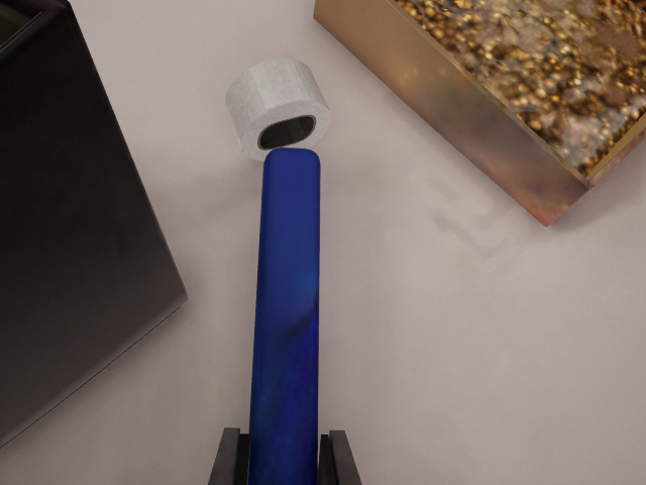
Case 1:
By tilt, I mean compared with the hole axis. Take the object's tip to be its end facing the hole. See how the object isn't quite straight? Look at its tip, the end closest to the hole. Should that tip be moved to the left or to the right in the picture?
Left

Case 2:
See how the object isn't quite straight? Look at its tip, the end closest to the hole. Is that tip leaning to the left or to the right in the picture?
Right

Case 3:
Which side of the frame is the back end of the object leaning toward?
Left

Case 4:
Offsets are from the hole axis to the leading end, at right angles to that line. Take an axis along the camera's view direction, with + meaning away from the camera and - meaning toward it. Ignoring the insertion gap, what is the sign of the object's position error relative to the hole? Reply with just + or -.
-

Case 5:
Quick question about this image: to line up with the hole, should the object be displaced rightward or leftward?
It should be displaced rightward.

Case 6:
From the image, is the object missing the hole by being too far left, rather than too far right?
Yes

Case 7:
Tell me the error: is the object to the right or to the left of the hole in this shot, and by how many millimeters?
To the left, 0.9 millimeters
